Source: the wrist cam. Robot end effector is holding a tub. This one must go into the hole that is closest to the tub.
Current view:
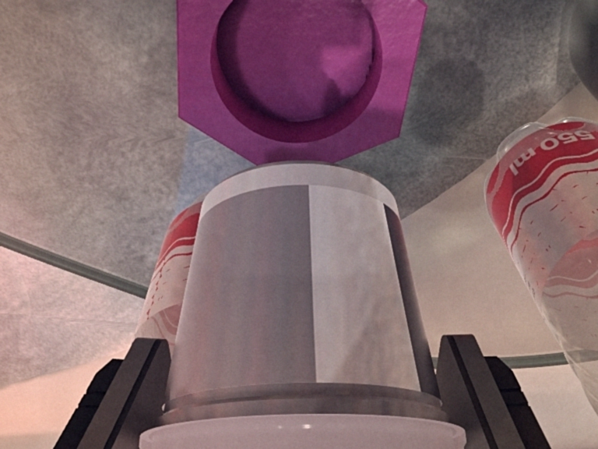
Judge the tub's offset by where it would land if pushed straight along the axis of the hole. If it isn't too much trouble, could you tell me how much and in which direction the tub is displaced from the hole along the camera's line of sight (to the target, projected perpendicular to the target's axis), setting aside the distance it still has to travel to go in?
16.2 mm away from the camera
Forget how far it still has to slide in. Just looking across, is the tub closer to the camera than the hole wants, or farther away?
farther away
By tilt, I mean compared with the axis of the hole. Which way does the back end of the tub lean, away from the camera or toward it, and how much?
Away from the camera, 29 degrees.
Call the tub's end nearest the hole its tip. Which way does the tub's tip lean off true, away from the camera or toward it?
Toward
